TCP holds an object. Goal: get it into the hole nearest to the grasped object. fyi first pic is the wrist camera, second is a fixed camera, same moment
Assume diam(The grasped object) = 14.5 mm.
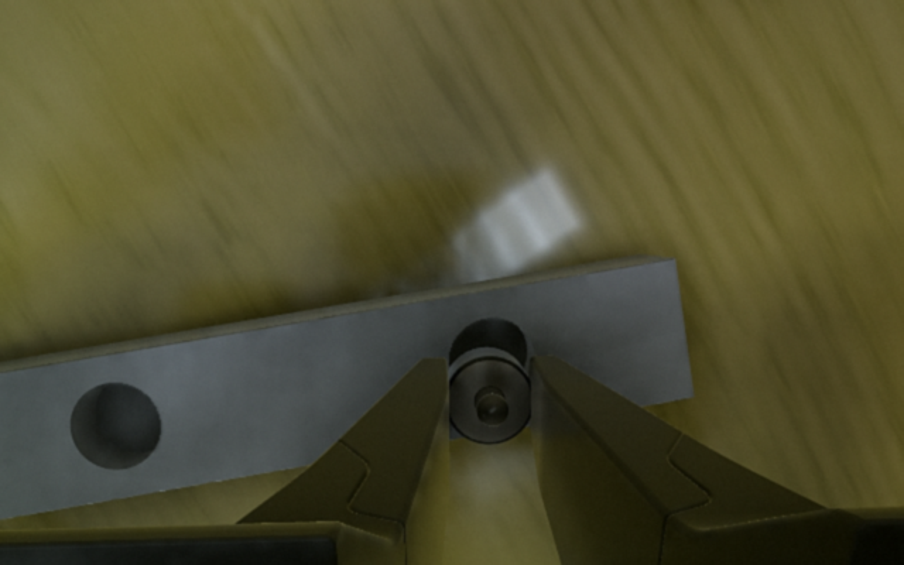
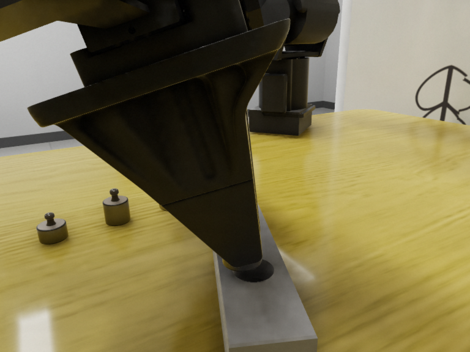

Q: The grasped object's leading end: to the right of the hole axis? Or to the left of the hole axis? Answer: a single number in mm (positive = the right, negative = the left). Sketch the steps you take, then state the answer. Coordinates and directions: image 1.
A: Leading end at [485, 388], hole at [492, 361]
Gap along the axis ≈ 2.5 mm
Pushed straight in, it lands at [484, 384]
Its miss has a component of 7.8 px to the left
Scale that way ≈ 5.66 px/mm
Offset = 7.8 / 5.66 = 1.4 mm
Final answer: -1.4
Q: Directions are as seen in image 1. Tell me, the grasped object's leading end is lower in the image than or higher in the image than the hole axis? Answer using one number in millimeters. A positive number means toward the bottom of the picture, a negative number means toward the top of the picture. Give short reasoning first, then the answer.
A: Leading end at [485, 388], hole at [492, 361]
Gap along the axis ≈ 2.5 mm
Pushed straight in, it lands at [484, 384]
Its miss has a component of 23.2 px toward the bottom of the picture
Scale that way ≈ 5.61 px/mm
Offset = 23.2 / 5.61 = 4.1 mm
Final answer: 4.1
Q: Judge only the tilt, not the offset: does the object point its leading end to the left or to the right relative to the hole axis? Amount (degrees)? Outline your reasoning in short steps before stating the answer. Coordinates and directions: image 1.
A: Leading end at [485, 388]
10 mm back along its center line: [490, 403]
If it were straight, that would be at [491, 402]
The difference has a component of 1.3 px to the left
At about 6.32 px/mm, that's 1.3 / 6.32 = 0.2 mm
Its rear end leans asin(0.2 / 10) = 1° that way, so its leading end points to the right
Final answer: 1° right
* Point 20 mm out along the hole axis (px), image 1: [506, 387]
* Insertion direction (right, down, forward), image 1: [-0.05, -0.08, 1.00]
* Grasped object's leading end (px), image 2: [242, 261]
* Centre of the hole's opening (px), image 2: [253, 269]
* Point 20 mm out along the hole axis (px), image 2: [253, 221]
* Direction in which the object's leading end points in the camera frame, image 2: [0.04, 0.95, 0.32]
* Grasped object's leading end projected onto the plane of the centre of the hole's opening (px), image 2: [242, 267]
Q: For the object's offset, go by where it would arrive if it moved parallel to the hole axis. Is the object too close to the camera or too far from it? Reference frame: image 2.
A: Too far
